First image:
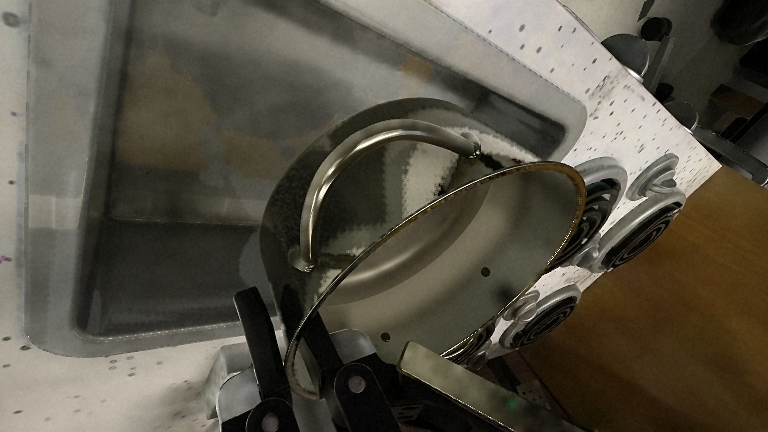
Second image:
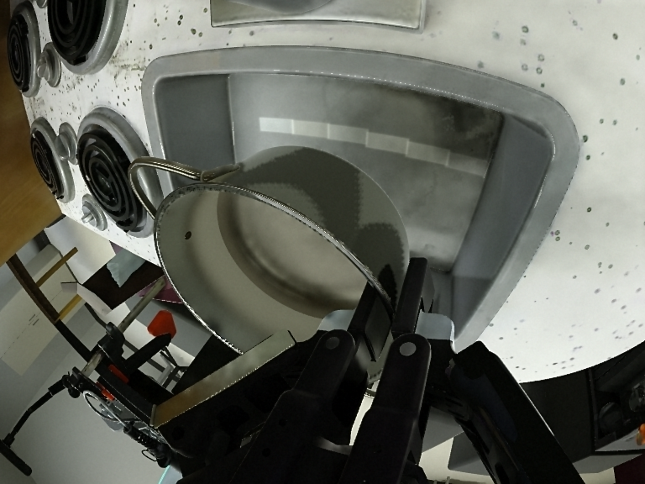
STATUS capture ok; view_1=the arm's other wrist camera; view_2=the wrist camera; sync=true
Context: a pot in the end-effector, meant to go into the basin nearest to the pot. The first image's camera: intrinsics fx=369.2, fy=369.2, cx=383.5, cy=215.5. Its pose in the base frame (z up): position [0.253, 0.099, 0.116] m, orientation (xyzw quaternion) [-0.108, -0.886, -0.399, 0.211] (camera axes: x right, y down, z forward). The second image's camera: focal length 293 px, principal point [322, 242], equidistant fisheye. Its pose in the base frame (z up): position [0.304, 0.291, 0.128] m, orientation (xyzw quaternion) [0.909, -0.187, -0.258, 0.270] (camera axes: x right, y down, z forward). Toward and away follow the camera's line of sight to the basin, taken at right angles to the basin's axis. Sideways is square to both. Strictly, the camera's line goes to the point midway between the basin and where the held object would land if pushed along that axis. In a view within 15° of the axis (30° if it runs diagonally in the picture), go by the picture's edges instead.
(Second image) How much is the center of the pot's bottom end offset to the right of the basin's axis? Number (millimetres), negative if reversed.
8.4
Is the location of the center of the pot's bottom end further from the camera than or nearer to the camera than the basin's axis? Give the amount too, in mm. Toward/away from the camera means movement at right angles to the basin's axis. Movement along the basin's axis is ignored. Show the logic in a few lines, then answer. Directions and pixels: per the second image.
The second image: leading end at [312, 235], basin at [307, 217]
The first image: leading end at [376, 201], basin at [371, 216]
Let g be the gap along the axis, d the offset away from the second image's camera, and s the offset to the right in the second image
s ≈ 8.4 mm
In the second image it looks 6.3 mm out along the axis: 0.67 g + 0.75 d - 0.03 s = 6.3
In the first image it looks -4.7 mm out along the axis: 0.8 g - 0.11 d - 0.6 s = -4.7
Solving: g = 1.4 mm, d = 7.4 mm
Answer: Further, 7.4 mm
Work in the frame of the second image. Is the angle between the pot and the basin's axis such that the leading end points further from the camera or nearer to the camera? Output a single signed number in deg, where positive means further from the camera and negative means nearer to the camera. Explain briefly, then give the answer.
If it were straight, the pot would be seen about 44° from end-on
It's seen about 45° from end-on
Its rear end leans 45 - 44 = 1° further from the camera, so its leading end points nearer to the camera
Answer: -1
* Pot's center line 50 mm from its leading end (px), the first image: [433, 279]
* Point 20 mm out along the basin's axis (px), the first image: [390, 244]
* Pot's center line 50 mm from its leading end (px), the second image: [269, 295]
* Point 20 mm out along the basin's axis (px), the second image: [291, 237]
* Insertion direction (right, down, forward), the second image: [0.37, -0.59, 0.72]
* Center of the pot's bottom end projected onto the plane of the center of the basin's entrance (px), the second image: [313, 233]
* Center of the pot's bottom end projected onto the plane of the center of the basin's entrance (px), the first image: [374, 200]
